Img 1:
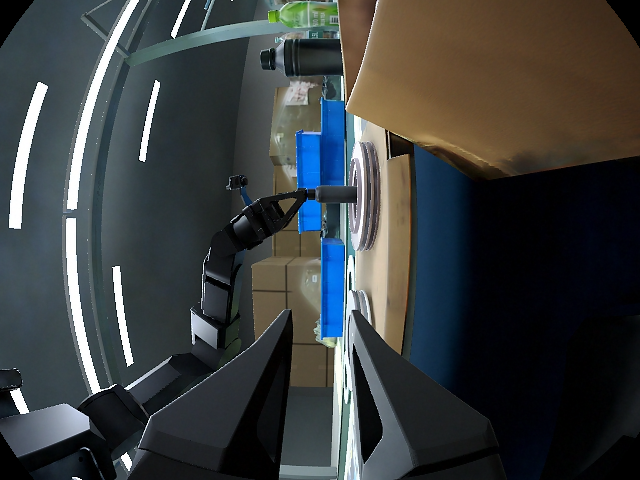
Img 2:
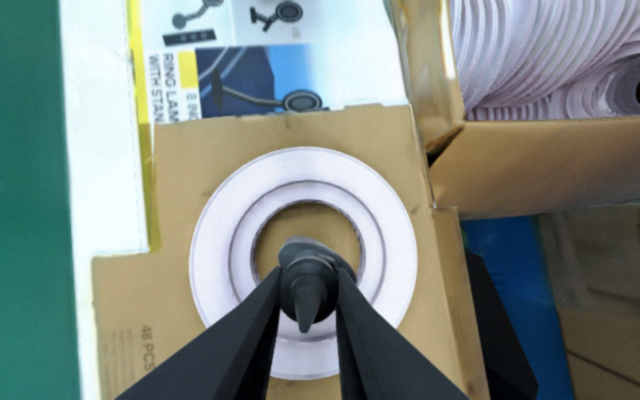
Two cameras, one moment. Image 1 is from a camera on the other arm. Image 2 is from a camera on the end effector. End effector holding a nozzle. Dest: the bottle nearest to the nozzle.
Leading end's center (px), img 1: x=306, y=195
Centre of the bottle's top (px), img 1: x=307, y=194
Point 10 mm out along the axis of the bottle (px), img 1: x=302, y=194
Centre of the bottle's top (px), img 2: x=322, y=278
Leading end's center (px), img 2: x=309, y=283
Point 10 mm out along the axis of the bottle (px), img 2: x=325, y=284
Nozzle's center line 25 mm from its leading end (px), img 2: x=307, y=298
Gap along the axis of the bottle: 3.4 mm
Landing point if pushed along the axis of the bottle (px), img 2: x=308, y=281
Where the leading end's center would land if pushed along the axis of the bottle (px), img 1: x=308, y=195

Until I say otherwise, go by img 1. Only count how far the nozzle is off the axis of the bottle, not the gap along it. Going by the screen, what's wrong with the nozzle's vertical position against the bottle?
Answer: It's low

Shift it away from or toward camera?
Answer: Toward

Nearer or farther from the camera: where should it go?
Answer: nearer

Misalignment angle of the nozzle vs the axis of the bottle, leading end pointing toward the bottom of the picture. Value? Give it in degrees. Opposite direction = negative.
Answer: 3

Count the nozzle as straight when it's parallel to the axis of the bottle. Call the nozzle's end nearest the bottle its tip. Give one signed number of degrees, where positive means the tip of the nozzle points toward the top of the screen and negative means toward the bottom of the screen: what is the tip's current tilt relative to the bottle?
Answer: -3

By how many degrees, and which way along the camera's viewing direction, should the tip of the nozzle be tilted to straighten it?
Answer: 5° away from the camera

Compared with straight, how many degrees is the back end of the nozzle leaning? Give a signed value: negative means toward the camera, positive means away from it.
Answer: +5°
